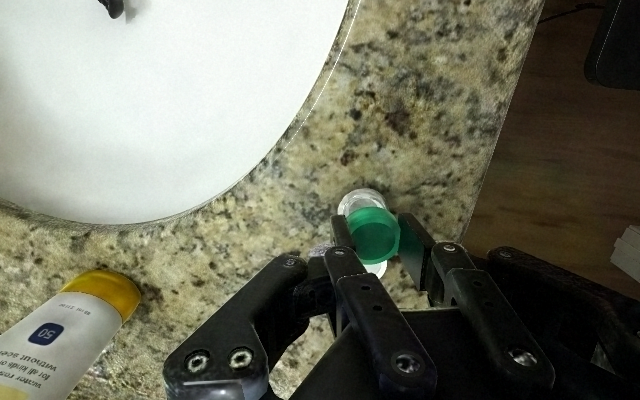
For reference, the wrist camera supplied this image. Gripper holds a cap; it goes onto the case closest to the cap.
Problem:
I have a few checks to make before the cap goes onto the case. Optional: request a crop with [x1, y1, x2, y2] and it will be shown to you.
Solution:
[300, 160, 420, 280]
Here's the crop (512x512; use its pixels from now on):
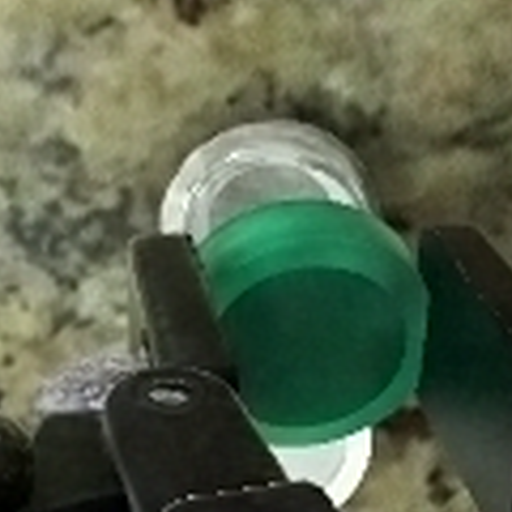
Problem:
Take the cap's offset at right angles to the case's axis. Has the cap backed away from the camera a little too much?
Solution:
No
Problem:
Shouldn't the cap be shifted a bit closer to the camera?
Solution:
No
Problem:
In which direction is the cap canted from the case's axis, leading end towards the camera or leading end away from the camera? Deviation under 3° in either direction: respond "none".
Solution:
Towards
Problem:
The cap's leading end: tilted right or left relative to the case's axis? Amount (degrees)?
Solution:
3° left
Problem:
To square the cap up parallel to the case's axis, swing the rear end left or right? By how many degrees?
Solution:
3° left
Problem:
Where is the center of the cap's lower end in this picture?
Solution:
[293, 304]
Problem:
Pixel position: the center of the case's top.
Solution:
[275, 242]
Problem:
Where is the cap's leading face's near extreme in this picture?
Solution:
[271, 201]
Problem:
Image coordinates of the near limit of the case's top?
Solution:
[256, 156]
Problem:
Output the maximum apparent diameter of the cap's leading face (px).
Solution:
254
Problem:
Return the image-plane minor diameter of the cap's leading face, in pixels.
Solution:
202
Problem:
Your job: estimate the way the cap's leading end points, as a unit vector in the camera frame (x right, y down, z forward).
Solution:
[-0.06, -0.50, 0.86]
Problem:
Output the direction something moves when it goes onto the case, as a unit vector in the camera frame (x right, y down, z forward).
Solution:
[0.03, -0.39, 0.92]
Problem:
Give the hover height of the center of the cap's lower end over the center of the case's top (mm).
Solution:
28.3
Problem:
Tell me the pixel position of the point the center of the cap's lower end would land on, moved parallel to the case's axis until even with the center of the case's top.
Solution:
[272, 209]
